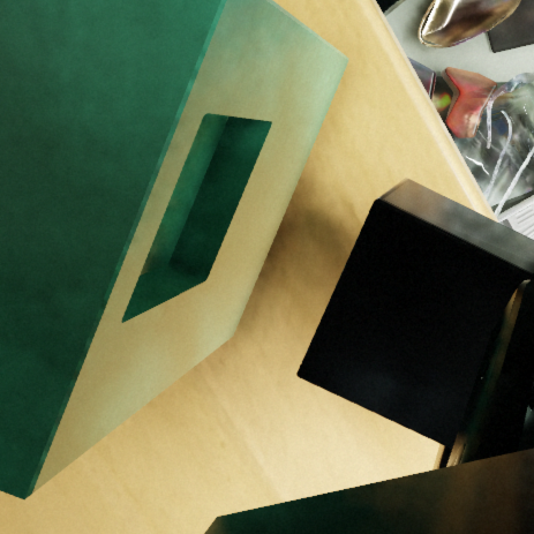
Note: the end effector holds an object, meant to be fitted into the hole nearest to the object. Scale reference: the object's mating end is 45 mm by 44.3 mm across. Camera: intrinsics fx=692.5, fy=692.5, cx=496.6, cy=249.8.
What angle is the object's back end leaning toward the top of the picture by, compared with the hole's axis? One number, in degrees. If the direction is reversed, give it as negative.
-1.4
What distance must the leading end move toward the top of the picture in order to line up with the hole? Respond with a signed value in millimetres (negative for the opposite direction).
-2
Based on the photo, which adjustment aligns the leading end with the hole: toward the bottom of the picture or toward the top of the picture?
Down
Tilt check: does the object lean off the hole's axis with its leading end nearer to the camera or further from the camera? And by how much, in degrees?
0.2° nearer
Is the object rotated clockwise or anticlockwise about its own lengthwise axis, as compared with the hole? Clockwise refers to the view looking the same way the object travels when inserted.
Anticlockwise
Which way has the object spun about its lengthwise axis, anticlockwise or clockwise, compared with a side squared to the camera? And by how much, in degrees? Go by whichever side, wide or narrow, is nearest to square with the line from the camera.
16.6° anticlockwise
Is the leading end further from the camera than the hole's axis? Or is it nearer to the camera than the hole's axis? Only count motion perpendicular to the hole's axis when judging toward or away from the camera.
Further
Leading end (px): (353, 265)
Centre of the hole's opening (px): (206, 210)
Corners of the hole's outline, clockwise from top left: (204, 112), (272, 121), (207, 280), (120, 324)
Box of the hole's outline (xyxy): [120, 112, 272, 324]
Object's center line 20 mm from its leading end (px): (428, 300)
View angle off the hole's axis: 73.4°
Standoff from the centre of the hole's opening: 34 mm
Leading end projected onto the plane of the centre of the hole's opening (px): (220, 207)
